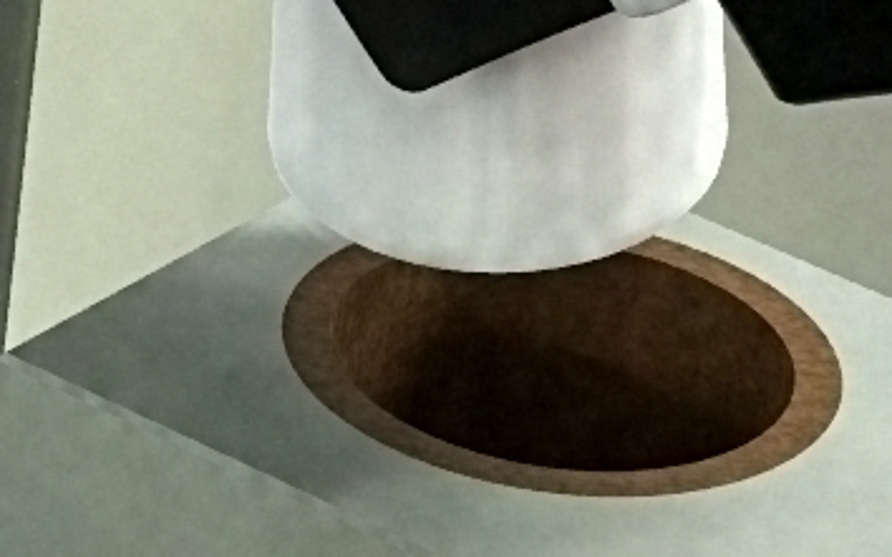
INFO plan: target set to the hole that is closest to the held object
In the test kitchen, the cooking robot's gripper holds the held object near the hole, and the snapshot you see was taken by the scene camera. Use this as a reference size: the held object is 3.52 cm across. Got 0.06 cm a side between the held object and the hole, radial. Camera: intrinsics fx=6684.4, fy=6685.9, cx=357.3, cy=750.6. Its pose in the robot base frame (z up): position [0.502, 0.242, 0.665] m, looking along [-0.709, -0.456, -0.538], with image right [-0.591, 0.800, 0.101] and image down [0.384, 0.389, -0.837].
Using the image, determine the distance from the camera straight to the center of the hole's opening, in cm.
52.0 cm
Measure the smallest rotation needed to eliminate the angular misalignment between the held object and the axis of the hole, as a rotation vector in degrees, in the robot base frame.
[-2, -8, 0]
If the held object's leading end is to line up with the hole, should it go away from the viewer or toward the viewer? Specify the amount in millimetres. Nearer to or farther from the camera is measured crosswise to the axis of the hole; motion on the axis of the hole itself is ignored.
4.3 mm toward
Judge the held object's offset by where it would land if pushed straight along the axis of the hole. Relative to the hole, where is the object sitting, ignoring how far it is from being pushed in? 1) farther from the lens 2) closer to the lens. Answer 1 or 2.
1
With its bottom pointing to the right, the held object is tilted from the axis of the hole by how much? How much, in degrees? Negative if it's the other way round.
6
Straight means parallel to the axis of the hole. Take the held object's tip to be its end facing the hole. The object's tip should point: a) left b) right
a
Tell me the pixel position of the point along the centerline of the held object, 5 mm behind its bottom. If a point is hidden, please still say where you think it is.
[497, 102]
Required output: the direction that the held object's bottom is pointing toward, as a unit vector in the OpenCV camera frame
[0.01, 0.78, 0.62]
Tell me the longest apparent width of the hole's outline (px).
468
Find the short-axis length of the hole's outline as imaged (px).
227
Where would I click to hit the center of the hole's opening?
[562, 351]
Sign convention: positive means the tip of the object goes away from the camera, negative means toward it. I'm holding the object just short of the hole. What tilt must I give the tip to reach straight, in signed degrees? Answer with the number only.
-6
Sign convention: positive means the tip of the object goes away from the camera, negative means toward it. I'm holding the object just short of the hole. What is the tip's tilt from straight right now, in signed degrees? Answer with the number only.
6
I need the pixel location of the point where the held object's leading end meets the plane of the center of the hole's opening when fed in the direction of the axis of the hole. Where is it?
[477, 313]
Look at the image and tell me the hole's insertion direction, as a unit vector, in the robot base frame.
[0.00, 0.00, -1.00]
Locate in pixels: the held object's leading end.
[497, 157]
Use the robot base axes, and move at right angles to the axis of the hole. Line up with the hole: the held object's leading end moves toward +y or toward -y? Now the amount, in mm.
8.2 mm +y
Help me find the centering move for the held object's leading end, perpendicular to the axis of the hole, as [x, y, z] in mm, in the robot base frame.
[0.0, 8.2, 0.0]
